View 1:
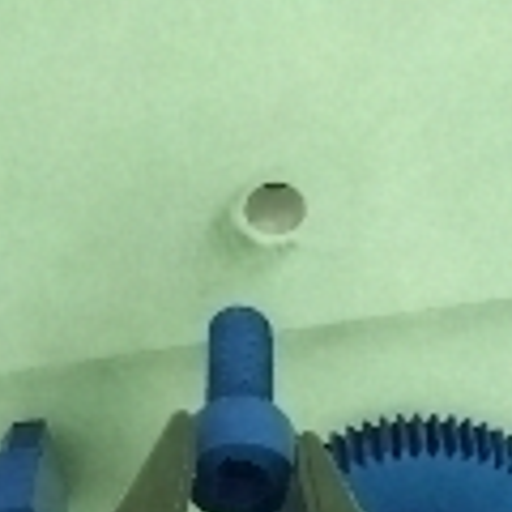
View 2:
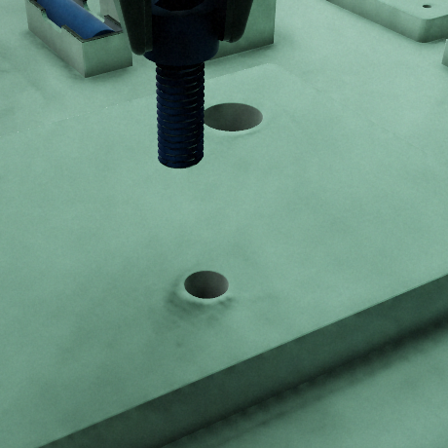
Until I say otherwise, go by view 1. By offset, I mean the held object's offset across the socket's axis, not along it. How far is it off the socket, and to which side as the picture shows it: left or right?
5 mm to the left
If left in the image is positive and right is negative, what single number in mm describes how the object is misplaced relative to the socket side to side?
+5 mm
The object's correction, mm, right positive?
5 mm
